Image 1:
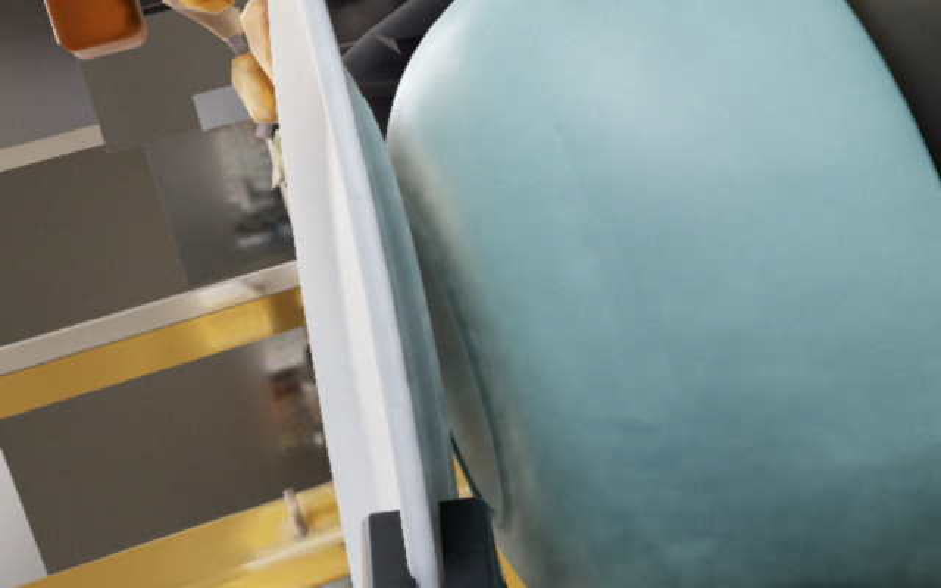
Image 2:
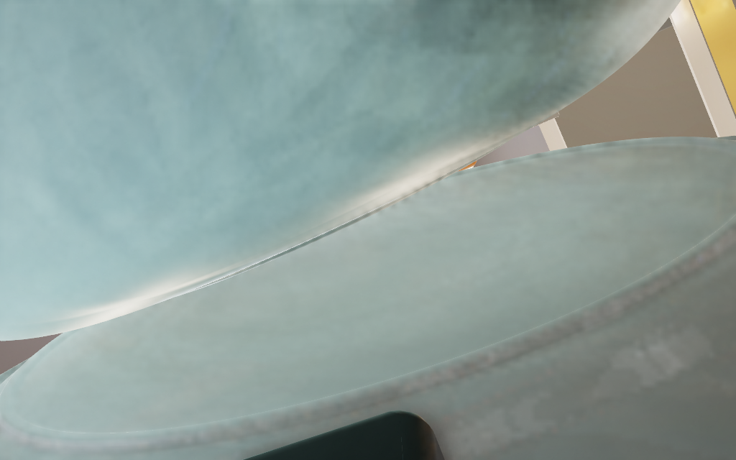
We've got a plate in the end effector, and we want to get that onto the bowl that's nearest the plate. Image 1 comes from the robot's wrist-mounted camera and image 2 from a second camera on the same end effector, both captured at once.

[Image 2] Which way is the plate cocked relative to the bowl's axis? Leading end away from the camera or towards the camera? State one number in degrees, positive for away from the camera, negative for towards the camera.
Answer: -3
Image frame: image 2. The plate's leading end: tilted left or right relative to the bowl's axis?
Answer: right
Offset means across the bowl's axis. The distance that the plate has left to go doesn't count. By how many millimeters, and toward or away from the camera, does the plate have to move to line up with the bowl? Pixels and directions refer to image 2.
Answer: 4 mm toward the camera.
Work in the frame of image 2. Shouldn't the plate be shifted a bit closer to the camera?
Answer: Yes
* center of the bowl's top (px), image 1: (444, 368)
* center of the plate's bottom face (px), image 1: (396, 383)
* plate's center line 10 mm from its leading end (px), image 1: (351, 391)
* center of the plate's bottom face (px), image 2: (374, 251)
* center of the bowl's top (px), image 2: (337, 203)
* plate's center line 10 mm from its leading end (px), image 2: (391, 305)
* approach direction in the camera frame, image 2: [-0.42, -0.90, -0.13]
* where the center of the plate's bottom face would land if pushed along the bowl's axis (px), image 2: (348, 196)
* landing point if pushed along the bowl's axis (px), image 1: (441, 368)
